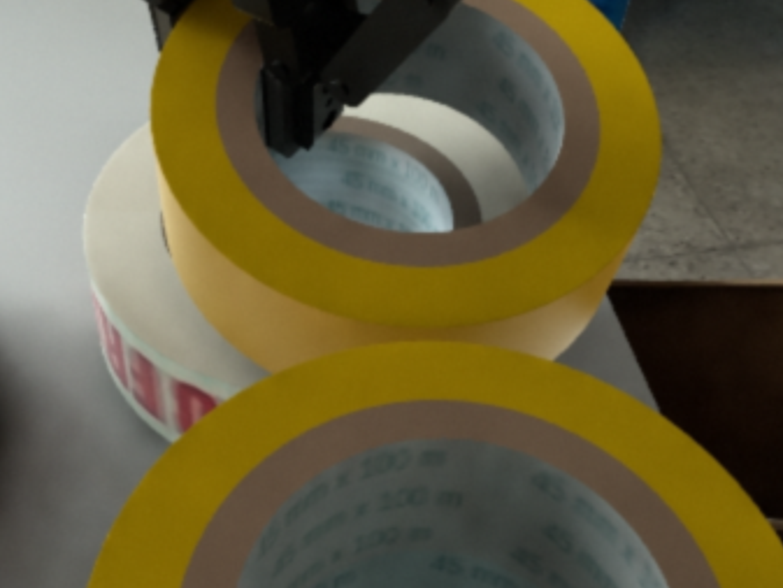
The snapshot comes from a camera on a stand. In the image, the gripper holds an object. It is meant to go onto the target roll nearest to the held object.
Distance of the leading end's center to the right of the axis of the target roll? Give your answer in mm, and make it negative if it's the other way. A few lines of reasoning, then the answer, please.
Leading end at (394, 199), target roll at (323, 211)
Gap along the axis ≈ 16.0 mm
Pushed straight on, it lands at (390, 240)
Its miss has a component of 68.4 px to the right
Scale that way ≈ 3.38 px/mm
Offset = 68.4 / 3.38 = 20.2 mm
=> 20.2
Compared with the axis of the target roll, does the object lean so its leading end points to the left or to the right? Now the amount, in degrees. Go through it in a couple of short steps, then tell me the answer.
Leading end at (394, 199)
30 mm back along its center line: (405, 132)
If it were straight, that would be at (402, 114)
The difference has a component of 3.8 px to the right
At about 3.82 px/mm, that's 3.8 / 3.82 = 1.0 mm
Its upper end leans asin(1.0 / 30) = 2° that way, so its leading end points to the left
=> left, 2°
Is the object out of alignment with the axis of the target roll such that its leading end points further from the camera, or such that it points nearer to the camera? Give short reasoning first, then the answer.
Leading end at (394, 199)
30 mm back along its center line: (405, 132)
If it were straight, that would be at (402, 114)
The difference has a component of 15.5 px nearer to the camera
At about 2.35 px/mm, that's 15.5 / 2.35 = 6.6 mm
Its upper end leans asin(6.6 / 30) = 13° that way, so its leading end points further from the camera
=> further
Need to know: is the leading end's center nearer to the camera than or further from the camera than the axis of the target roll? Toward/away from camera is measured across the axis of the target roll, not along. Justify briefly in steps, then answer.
Leading end at (394, 199), target roll at (323, 211)
Gap along the axis ≈ 16.0 mm
Pushed straight on, it lands at (390, 240)
Its miss has a component of 24.6 px nearer to the camera
Scale that way ≈ 2.31 px/mm
Offset = 24.6 / 2.31 = 10.6 mm
=> nearer
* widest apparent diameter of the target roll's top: 472 px
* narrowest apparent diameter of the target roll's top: 321 px
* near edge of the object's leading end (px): (383, 407)
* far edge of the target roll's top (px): (336, 74)
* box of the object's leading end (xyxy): [163, 32, 616, 407]
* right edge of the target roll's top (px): (556, 226)
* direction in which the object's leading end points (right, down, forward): [-0.10, 0.54, 0.84]
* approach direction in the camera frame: [-0.07, 0.71, 0.70]
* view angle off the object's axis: 36°
